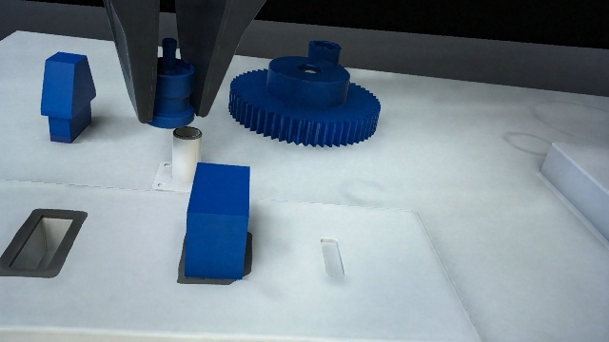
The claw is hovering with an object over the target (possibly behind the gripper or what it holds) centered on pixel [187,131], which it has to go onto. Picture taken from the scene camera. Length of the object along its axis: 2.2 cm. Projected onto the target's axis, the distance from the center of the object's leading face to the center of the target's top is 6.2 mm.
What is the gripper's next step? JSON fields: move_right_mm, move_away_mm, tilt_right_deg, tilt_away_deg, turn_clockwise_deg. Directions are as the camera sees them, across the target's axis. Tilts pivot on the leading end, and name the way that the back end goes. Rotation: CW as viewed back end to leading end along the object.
{"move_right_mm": 5.7, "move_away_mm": 4.0, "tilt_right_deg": -1, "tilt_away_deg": 4, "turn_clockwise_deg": 0}
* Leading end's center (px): [167, 116]
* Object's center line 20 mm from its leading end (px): [169, 47]
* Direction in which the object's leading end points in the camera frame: [-0.16, 0.84, 0.52]
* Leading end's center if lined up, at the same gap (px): [188, 112]
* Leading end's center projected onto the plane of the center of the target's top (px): [167, 137]
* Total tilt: 3.9 deg
